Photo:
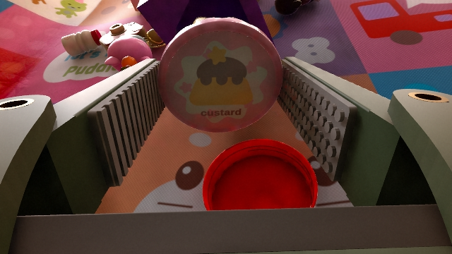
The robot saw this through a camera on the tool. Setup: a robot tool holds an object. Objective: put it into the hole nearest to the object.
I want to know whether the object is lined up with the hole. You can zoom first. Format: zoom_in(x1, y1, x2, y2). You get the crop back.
zoom_in(140, 0, 310, 170)
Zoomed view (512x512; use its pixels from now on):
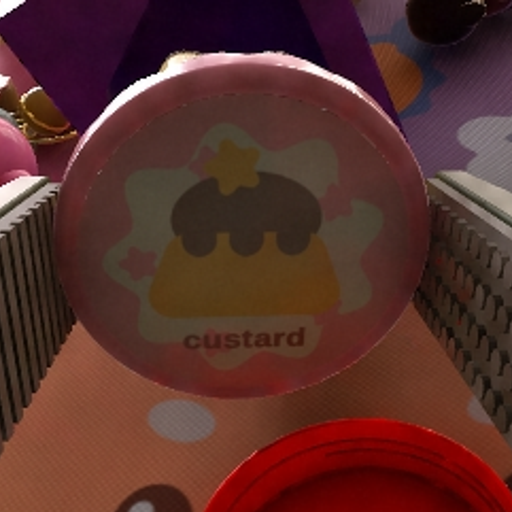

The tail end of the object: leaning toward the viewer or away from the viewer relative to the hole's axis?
toward

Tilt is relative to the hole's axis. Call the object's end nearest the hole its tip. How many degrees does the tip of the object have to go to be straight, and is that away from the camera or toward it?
8°, toward the camera

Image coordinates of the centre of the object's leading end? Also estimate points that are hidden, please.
(229, 149)

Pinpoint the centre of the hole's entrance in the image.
(224, 96)

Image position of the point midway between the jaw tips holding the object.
(244, 243)

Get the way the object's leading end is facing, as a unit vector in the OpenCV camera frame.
[-0.09, -0.65, 0.76]

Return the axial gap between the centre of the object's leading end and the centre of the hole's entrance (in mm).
23.3

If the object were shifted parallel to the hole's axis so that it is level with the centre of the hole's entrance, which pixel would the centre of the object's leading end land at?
(223, 93)

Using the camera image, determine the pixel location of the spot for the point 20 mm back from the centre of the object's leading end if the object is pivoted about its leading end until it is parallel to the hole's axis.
(235, 208)
